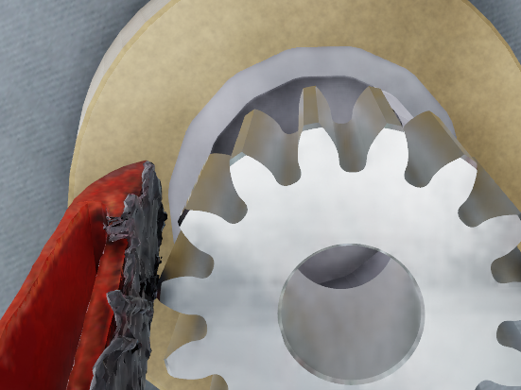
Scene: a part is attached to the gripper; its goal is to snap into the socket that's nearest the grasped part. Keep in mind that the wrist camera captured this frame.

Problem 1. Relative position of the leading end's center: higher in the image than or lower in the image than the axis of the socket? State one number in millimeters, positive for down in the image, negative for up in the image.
-3.3

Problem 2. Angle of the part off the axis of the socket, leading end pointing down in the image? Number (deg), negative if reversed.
0

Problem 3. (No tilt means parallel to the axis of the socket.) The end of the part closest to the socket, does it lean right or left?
It leans right.

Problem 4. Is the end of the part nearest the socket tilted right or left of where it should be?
right

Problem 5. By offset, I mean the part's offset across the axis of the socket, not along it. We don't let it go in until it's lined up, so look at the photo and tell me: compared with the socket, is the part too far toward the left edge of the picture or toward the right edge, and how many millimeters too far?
Toward the left edge, 4.9 mm

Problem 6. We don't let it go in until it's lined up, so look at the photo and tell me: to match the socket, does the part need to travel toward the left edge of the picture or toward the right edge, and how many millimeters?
Toward the right edge, 4.9 mm

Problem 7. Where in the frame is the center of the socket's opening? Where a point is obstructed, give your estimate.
[322, 197]

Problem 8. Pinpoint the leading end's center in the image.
[340, 235]

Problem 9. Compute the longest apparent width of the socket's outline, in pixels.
247 px

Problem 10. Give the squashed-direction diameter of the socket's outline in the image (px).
231 px

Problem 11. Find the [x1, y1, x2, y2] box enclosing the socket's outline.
[199, 76, 438, 317]

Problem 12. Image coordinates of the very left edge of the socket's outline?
[198, 204]

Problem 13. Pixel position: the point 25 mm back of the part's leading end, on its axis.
[350, 313]

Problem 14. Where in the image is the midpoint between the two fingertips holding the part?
[343, 209]

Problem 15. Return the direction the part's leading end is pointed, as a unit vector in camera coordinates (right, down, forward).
[0.04, -0.09, 1.00]

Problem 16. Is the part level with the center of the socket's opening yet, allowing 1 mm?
no

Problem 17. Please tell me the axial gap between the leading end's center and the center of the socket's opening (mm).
29.1 mm

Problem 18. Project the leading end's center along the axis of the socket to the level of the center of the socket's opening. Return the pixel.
[294, 180]

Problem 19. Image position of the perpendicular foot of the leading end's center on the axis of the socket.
[374, 255]
